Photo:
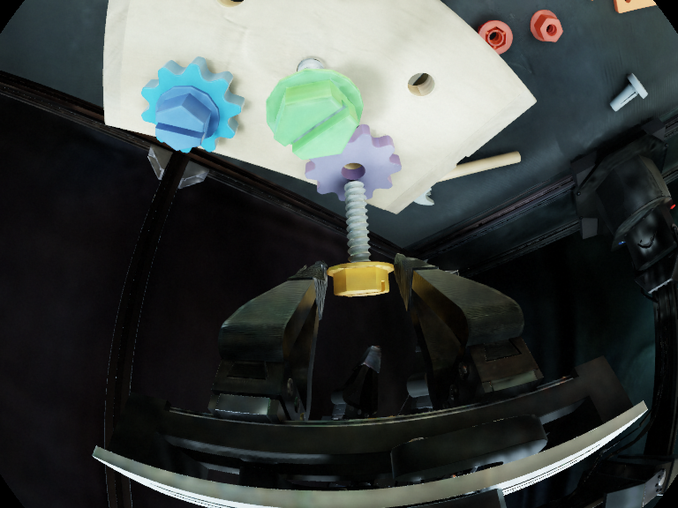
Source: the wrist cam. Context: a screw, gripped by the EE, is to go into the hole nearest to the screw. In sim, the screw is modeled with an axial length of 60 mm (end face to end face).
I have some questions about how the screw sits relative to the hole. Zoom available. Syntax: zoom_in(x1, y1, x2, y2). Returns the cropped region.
zoom_in(290, 140, 430, 280)
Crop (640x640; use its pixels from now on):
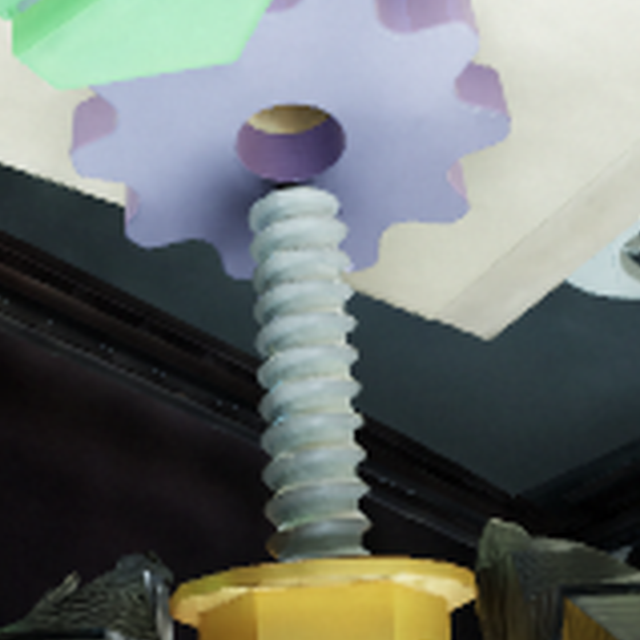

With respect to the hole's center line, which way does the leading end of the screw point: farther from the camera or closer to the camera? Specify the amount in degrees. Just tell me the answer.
closer, 14.3 degrees

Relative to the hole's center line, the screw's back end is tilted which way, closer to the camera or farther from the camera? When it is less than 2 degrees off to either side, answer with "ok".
farther

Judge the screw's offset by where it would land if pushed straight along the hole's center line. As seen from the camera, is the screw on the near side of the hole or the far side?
far

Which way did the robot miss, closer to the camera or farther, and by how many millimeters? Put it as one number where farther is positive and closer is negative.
+4.4 mm

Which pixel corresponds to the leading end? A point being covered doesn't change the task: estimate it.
(293, 205)

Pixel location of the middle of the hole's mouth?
(290, 144)

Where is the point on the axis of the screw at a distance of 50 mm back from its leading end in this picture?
(320, 617)

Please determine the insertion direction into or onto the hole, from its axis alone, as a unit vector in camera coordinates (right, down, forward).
[-0.03, -0.88, 0.47]

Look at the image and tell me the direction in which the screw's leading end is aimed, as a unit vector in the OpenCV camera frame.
[-0.04, -0.97, 0.24]

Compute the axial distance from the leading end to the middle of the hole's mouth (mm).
6.2 mm

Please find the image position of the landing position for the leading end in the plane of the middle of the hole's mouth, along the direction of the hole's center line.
(290, 169)

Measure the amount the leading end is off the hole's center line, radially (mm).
4.4 mm
